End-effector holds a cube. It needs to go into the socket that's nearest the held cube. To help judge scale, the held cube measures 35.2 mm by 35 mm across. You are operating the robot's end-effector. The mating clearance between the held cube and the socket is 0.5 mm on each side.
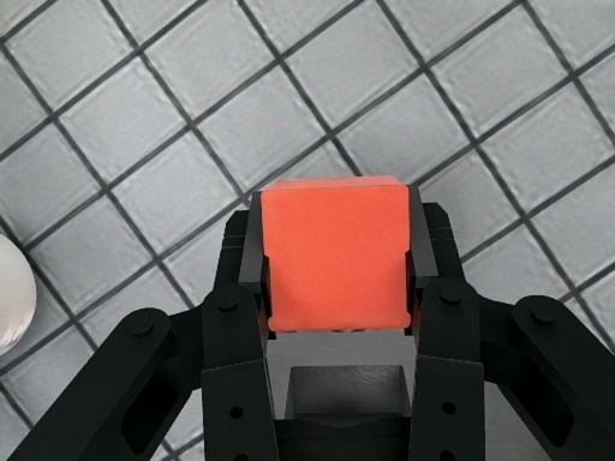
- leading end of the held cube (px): [339, 310]
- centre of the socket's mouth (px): [347, 400]
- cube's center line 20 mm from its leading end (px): [336, 239]
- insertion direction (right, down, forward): [0.05, 0.94, 0.35]
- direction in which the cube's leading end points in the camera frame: [0.04, 0.99, 0.16]
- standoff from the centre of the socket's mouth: 30 mm
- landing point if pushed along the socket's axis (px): [341, 400]
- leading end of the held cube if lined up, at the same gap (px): [345, 309]
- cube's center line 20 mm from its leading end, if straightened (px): [337, 242]

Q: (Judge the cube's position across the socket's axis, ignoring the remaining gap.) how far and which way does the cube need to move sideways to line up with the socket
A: 2 mm right

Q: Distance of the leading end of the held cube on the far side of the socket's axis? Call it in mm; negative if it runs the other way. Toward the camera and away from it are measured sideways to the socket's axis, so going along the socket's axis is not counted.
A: 0

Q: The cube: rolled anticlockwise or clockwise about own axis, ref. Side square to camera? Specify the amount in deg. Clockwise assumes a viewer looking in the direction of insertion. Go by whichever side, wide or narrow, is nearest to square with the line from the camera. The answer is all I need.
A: clockwise, 1 degree

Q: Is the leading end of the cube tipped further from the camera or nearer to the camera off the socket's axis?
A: nearer
